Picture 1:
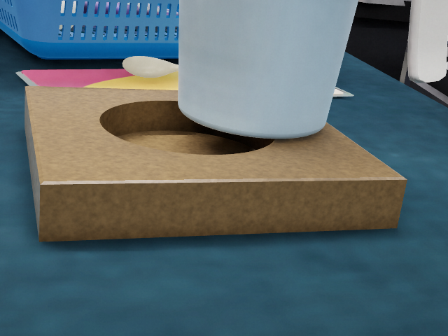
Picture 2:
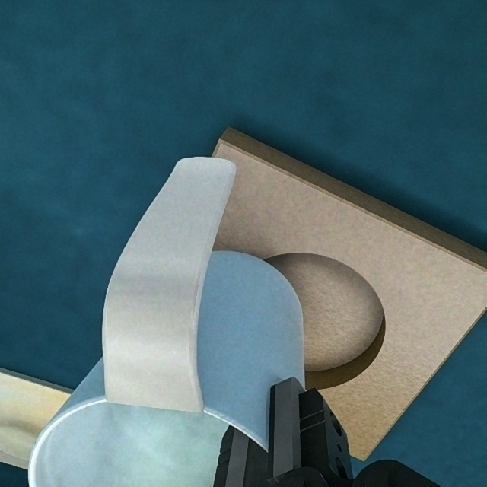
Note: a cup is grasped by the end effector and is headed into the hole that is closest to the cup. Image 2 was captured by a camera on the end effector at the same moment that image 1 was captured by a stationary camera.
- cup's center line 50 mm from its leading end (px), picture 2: x=205, y=386
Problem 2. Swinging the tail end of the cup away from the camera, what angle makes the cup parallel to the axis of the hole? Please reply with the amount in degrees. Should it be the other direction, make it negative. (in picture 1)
1
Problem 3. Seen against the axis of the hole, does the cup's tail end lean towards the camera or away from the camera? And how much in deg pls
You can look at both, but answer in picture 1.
towards, 1 degree
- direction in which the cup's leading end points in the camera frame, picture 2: [0.16, -0.41, 0.90]
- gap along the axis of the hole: 1.3 mm
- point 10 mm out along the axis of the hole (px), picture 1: x=190, y=100
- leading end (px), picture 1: x=251, y=115
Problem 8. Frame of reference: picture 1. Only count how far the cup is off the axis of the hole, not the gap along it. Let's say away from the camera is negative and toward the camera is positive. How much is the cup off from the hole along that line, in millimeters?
-18.5 mm
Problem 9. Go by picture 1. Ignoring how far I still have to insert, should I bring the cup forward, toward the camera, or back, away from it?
I should bring it forward.
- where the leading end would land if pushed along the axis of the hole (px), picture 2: x=231, y=312
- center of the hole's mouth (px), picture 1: x=188, y=124
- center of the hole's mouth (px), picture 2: x=302, y=325
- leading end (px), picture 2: x=230, y=313
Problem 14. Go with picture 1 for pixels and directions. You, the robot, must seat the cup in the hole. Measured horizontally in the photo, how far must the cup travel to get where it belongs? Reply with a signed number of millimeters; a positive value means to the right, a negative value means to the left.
-25.4 mm
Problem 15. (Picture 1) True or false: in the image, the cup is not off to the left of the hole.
True
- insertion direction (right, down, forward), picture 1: [-0.11, 0.93, 0.34]
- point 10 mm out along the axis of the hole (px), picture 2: x=300, y=338
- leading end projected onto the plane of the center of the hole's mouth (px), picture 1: x=250, y=118
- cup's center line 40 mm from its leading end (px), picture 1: x=264, y=22
